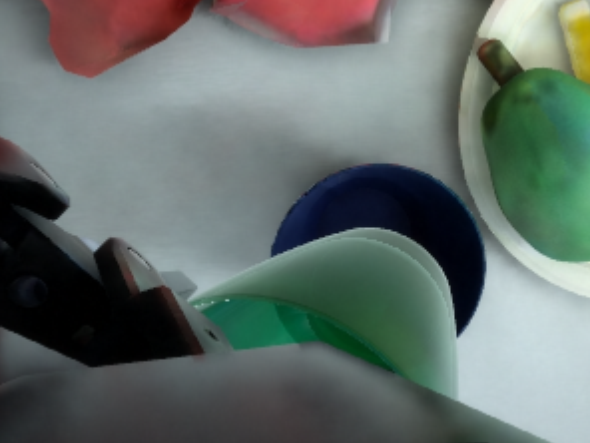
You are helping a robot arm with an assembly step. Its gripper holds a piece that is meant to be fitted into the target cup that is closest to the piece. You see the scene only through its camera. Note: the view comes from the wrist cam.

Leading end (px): [376, 297]
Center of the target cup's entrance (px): [378, 272]
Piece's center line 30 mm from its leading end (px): [349, 343]
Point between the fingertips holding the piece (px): [283, 425]
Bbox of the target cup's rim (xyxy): [273, 168, 482, 371]
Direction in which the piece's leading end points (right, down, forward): [0.31, -0.36, 0.88]
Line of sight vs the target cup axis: 15°
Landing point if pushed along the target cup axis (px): [372, 284]
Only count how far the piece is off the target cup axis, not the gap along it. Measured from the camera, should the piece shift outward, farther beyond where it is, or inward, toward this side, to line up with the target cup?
Inward
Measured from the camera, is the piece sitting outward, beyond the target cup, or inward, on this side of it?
Outward
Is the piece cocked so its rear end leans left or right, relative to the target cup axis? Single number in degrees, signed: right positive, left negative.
-22
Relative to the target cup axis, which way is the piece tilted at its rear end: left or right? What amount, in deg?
Left, 22°
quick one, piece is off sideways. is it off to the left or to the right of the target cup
to the left
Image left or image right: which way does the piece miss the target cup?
Image left
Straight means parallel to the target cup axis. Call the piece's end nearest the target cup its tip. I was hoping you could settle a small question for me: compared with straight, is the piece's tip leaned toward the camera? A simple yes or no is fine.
Yes
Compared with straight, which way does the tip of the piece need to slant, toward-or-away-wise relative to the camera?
Away from the camera
